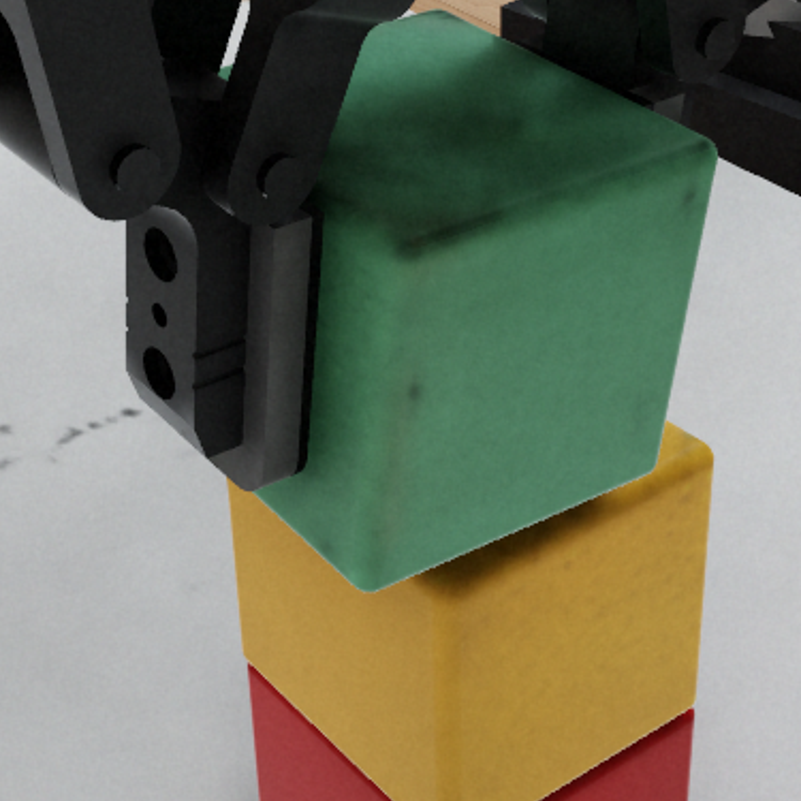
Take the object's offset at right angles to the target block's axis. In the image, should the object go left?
No

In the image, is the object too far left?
Yes

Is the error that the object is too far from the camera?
No

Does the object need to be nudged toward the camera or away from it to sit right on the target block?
Away from it

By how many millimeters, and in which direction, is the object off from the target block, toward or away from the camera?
11.1 mm toward the camera

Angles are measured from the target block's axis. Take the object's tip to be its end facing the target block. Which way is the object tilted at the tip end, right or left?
Left

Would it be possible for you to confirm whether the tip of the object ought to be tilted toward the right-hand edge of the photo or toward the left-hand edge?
It ought to be tilted toward the right-hand edge.

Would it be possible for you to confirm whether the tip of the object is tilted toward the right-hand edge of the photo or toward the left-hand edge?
It is tilted toward the left-hand edge.
